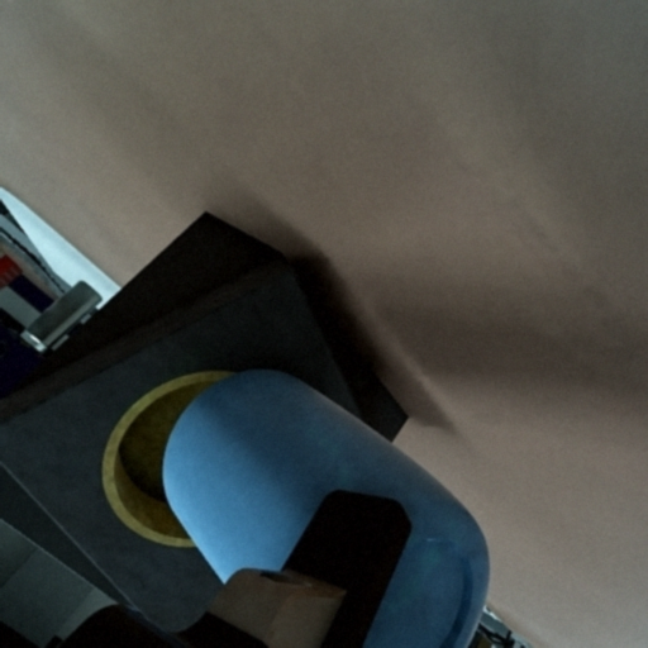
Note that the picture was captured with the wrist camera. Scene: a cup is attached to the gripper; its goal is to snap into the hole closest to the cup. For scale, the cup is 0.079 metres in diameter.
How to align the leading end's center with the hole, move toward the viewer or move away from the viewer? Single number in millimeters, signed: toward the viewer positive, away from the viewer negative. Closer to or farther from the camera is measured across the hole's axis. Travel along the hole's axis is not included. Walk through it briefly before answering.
Leading end at [253, 455], hole at [210, 462]
Gap along the axis ≈ 12.6 mm
Pushed straight in, it lands at [248, 441]
Its miss has a component of 8.5 px toward the viewer
Scale that way ≈ 1.83 px/mm
Offset = 8.5 / 1.83 = 4.6 mm
Answer: -4.6
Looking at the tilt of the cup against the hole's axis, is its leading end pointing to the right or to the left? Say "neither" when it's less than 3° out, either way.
Left
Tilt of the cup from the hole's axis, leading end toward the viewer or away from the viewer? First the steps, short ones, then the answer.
Leading end at [253, 455]
50 mm back along its center line: [305, 504]
If it were straight, that would be at [281, 530]
The difference has a component of 13.2 px toward the viewer
At about 2.28 px/mm, that's 13.2 / 2.28 = 5.8 mm
Its tail end leans asin(5.8 / 50) = 7° that way, so its leading end points away from the viewer
Answer: Away
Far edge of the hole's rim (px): [231, 531]
